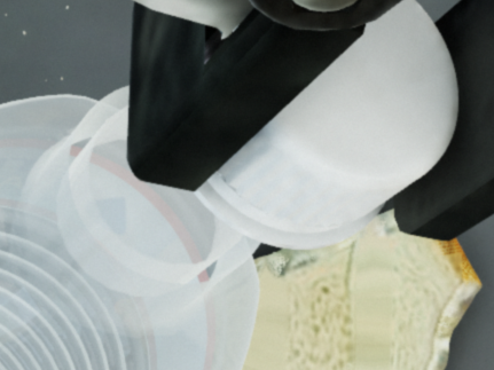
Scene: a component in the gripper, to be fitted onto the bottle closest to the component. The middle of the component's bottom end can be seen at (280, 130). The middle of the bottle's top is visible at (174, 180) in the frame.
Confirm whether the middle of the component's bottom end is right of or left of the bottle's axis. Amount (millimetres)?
Right, 1.9 mm

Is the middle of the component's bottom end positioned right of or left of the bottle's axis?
Right

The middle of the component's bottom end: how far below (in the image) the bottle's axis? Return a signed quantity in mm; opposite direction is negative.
4.3

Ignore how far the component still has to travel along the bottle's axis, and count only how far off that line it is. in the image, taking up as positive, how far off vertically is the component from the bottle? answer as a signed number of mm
-4.3 mm

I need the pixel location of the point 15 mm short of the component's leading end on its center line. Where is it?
(347, 71)

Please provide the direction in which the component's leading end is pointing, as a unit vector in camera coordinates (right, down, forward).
[-0.50, 0.36, 0.79]

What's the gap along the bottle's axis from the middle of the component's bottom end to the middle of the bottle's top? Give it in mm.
27.8 mm

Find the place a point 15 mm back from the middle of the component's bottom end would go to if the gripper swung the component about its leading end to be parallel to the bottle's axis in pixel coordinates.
(344, 72)

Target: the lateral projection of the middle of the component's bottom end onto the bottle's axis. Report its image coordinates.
(266, 90)

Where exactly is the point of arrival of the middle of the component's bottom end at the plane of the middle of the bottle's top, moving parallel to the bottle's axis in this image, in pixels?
(187, 215)

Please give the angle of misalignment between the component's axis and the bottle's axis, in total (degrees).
2°
